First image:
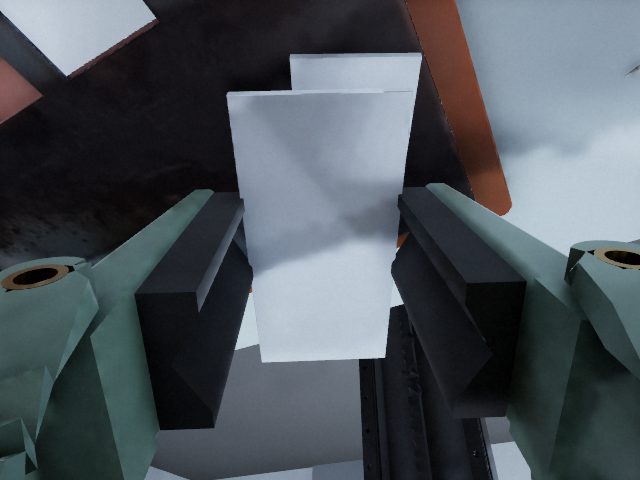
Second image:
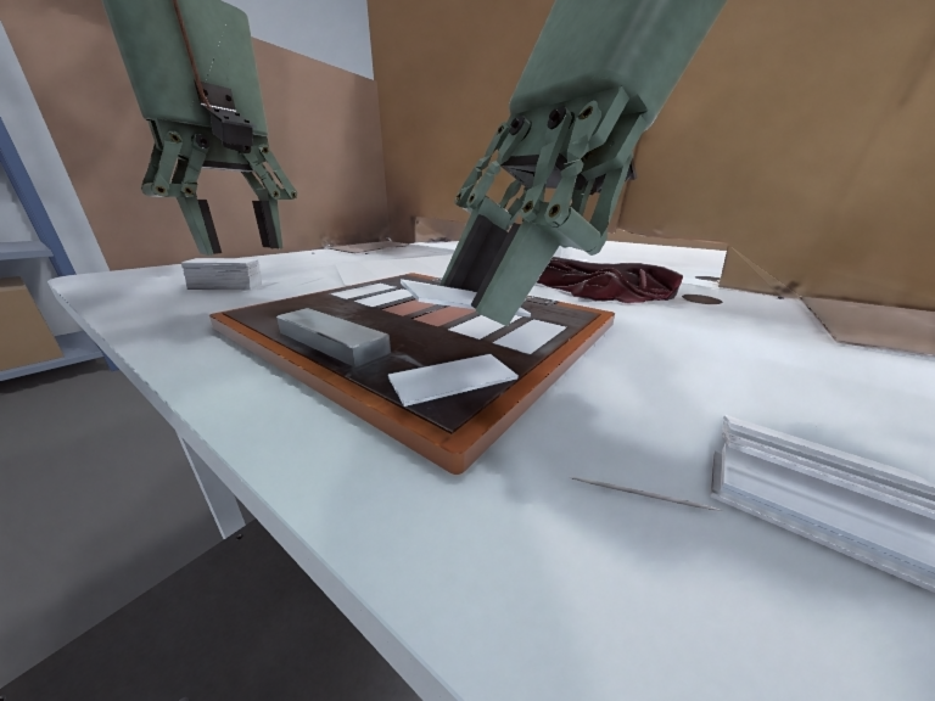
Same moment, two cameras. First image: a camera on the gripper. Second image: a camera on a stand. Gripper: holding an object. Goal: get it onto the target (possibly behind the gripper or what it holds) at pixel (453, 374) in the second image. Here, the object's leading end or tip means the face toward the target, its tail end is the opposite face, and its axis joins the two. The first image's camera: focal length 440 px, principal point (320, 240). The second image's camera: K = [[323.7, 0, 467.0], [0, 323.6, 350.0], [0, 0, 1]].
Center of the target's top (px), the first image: (351, 168)
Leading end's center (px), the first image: (321, 248)
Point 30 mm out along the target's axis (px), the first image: (353, 236)
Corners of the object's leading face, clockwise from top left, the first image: (227, 91), (410, 87), (383, 351), (262, 356)
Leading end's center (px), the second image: (466, 300)
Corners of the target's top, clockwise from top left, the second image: (387, 374), (490, 353), (518, 375), (403, 403)
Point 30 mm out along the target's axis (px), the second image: (453, 330)
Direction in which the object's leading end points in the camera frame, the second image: [-0.26, 0.90, 0.36]
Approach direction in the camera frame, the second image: [-0.02, 0.91, 0.42]
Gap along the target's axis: 0.045 m
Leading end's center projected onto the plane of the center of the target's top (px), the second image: (465, 365)
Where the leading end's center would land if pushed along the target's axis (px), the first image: (324, 136)
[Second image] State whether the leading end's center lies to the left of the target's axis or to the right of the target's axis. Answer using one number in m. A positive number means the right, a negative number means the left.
0.008
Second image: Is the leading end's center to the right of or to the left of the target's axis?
Right
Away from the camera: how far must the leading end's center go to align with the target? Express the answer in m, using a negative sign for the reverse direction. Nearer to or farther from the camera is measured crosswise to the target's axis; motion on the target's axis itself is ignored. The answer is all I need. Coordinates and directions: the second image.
-0.013
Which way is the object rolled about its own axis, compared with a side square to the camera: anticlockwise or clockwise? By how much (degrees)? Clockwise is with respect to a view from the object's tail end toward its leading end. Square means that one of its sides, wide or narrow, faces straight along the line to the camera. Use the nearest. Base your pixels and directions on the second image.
30° anticlockwise
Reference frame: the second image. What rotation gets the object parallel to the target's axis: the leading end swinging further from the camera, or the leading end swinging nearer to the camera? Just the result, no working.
Further
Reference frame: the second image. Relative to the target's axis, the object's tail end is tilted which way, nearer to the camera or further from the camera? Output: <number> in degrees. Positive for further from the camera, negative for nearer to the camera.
3
